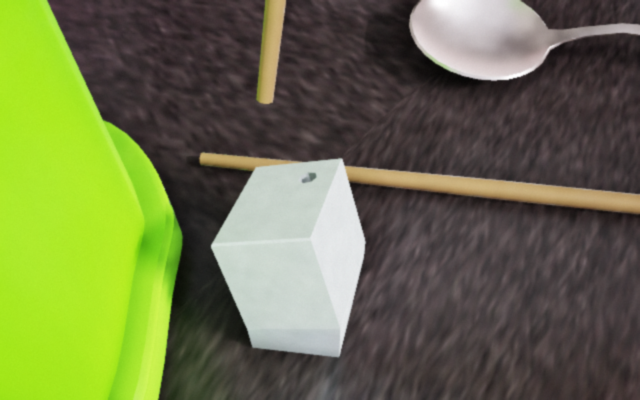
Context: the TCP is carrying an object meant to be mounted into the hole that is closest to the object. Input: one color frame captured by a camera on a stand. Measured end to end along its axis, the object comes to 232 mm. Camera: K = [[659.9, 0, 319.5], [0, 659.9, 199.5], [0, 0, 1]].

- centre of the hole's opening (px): (307, 177)
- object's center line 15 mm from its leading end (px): (270, 48)
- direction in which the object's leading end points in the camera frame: [-0.15, 0.82, 0.56]
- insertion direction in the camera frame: [0.25, 0.81, 0.53]
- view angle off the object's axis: 64°
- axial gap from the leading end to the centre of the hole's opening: 0.0243 m
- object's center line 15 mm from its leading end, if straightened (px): (247, 48)
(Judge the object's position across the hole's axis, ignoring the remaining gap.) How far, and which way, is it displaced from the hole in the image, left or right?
4.7 mm left
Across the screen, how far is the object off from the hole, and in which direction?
4.7 mm to the left
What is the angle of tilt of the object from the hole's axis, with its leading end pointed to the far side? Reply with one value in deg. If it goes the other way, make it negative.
6
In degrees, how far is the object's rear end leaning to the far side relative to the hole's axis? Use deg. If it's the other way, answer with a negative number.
-6
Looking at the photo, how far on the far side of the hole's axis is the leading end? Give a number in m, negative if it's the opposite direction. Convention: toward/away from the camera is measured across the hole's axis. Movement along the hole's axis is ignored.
0.0050
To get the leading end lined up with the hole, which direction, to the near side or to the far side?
near side
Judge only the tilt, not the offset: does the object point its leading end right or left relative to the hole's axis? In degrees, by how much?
left, 22°
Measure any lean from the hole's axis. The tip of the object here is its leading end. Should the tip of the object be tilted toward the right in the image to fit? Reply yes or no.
yes
